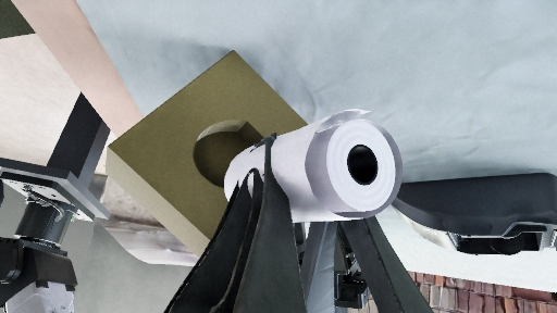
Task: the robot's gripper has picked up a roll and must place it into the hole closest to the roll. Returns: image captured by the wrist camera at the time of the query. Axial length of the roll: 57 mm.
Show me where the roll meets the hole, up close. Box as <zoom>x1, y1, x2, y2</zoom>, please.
<zoom>100, 33, 380, 313</zoom>
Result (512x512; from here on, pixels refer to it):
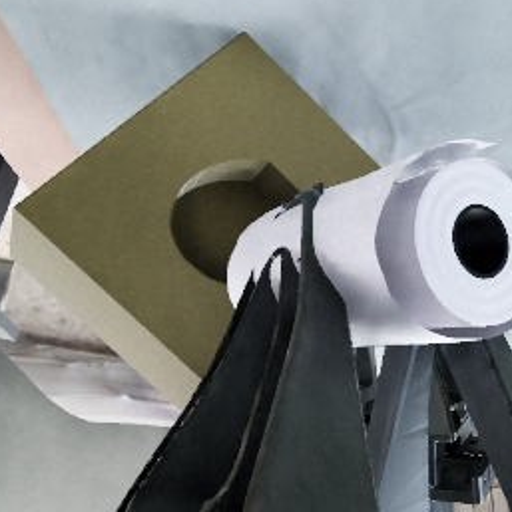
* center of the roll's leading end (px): (303, 275)
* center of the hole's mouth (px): (247, 223)
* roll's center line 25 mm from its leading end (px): (362, 263)
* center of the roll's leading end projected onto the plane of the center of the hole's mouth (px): (272, 295)
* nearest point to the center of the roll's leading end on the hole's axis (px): (275, 196)
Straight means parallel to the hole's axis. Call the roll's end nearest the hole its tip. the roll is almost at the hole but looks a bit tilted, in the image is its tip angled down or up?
its tip is angled up.
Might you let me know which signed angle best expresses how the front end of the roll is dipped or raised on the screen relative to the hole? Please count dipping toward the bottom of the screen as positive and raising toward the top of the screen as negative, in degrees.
-9°
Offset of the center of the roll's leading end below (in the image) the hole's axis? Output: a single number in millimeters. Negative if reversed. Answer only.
18.8
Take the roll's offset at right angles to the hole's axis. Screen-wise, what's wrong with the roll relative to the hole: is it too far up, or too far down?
It's too far down on the screen.
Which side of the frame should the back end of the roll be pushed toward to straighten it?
Left
